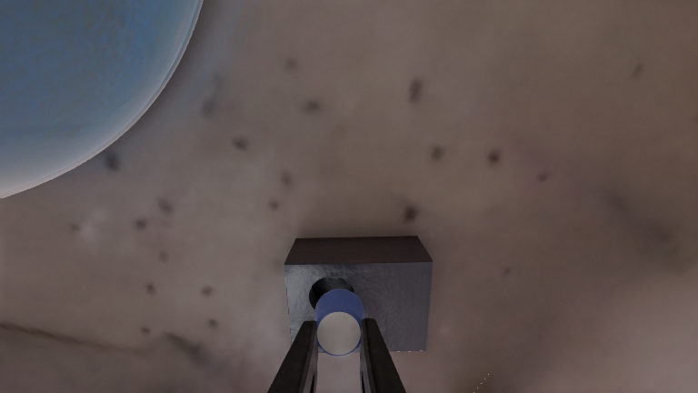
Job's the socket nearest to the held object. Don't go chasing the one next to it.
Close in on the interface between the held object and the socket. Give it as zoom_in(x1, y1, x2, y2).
zoom_in(260, 250, 390, 380)
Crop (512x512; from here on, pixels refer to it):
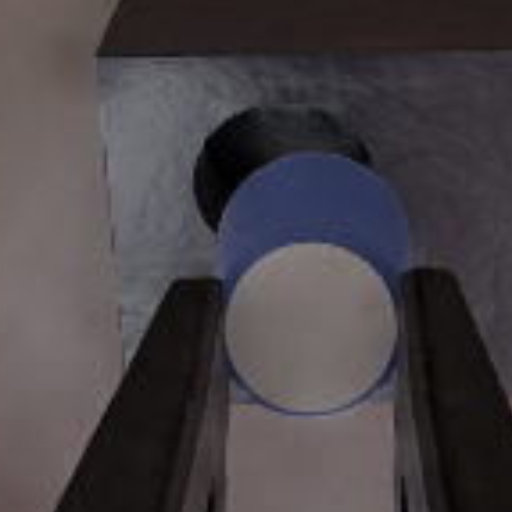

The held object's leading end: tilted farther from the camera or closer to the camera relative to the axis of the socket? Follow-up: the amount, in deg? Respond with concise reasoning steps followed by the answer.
Leading end at (313, 246)
10 mm back along its center line: (311, 296)
If it were straight, that would be at (310, 319)
The difference has a component of 21.4 px closer to the camera
At about 9.1 px/mm, that's 21.4 / 9.1 = 2.4 mm
Its back end leans asin(2.4 / 10) = 14° that way, so its leading end points farther from the camera
=> Farther, 14 degrees

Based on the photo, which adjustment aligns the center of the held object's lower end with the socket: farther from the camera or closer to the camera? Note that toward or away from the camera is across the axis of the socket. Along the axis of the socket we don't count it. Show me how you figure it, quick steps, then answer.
Leading end at (313, 246), socket at (284, 184)
Gap along the axis ≈ 13.3 mm
Pushed straight in, it lands at (317, 168)
Its miss has a component of 17.7 px closer to the camera
Scale that way ≈ 7.62 px/mm
Offset = 17.7 / 7.62 = 2.3 mm
=> Farther

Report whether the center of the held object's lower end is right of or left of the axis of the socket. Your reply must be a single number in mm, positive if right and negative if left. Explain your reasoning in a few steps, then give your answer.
Leading end at (313, 246), socket at (284, 184)
Gap along the axis ≈ 13.3 mm
Pushed straight in, it lands at (317, 168)
Its miss has a component of 31.9 px right
Scale that way ≈ 8.72 px/mm
Offset = 31.9 / 8.72 = 3.7 mm
=> 3.7

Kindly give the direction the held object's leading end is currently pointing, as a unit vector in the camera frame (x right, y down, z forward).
[-0.02, -0.02, 1.00]
